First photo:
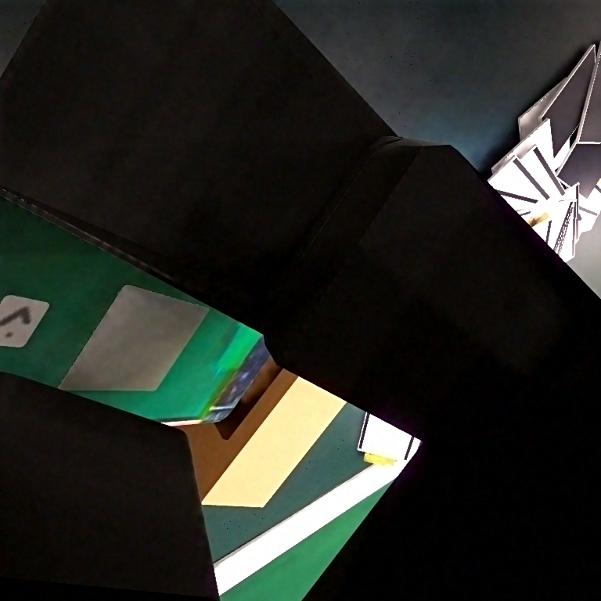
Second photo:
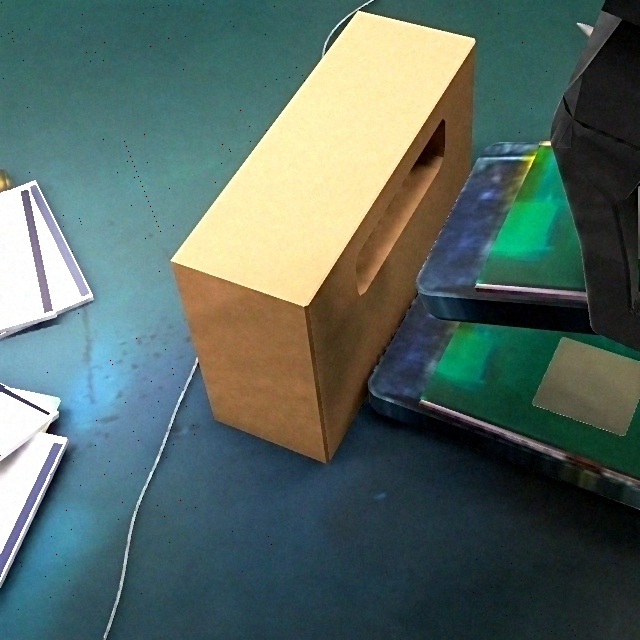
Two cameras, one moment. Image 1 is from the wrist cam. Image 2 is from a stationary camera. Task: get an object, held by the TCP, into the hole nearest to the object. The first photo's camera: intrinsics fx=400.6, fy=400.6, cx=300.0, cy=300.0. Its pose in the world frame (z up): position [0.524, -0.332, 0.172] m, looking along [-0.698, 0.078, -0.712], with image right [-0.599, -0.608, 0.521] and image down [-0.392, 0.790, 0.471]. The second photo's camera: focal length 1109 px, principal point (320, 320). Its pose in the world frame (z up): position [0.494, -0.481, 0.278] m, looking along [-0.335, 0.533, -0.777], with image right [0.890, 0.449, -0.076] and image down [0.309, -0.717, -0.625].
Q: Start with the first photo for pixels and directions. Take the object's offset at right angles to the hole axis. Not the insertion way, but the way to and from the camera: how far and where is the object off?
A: 16.7 mm too close to the camera

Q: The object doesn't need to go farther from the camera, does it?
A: Yes, it does.

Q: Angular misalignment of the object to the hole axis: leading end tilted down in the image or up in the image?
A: up

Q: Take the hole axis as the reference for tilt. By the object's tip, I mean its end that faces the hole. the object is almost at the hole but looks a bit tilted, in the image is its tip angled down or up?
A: its tip is angled up.

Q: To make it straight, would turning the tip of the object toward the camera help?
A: Yes

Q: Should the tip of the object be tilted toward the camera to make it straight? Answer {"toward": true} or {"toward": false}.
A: {"toward": true}

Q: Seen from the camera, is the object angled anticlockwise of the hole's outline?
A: Yes

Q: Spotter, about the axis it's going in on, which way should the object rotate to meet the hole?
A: Clockwise
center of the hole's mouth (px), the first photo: (258, 375)
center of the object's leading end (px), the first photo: (257, 353)
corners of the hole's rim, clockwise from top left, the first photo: (289, 309), (311, 331), (225, 443), (209, 414)
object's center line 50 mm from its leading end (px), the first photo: (158, 334)
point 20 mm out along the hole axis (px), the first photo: (224, 362)
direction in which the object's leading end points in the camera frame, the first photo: [0.43, 0.21, 0.88]
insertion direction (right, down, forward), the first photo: [0.60, 0.39, 0.70]
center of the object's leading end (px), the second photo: (454, 227)
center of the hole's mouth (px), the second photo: (403, 205)
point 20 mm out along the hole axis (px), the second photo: (470, 225)
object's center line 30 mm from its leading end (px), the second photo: (565, 232)
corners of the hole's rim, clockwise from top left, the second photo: (445, 113), (444, 160), (358, 303), (355, 258)
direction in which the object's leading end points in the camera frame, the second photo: [-0.83, -0.09, 0.54]
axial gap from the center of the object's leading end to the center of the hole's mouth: 20.7 mm
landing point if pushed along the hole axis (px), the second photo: (381, 205)
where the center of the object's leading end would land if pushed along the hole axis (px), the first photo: (291, 368)
